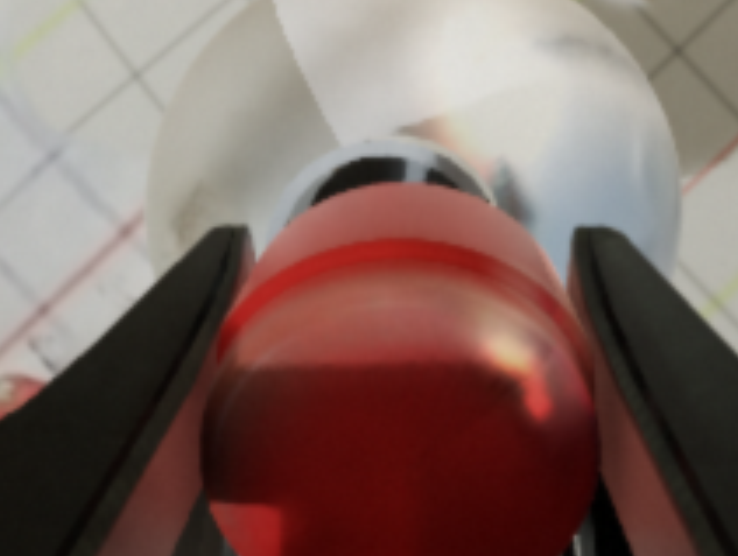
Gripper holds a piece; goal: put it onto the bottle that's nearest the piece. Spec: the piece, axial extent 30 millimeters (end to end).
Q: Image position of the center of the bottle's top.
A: (383, 255)
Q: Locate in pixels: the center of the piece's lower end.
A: (404, 331)
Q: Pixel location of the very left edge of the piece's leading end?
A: (243, 328)
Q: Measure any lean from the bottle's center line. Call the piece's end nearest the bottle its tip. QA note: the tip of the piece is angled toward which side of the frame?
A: Left
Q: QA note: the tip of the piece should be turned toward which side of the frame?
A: Right
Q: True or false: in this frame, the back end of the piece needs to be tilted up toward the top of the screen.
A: True
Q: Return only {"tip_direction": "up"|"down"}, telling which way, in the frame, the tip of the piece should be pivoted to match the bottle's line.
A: {"tip_direction": "down"}
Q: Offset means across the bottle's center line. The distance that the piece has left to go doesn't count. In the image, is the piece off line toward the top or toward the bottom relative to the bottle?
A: Toward the bottom
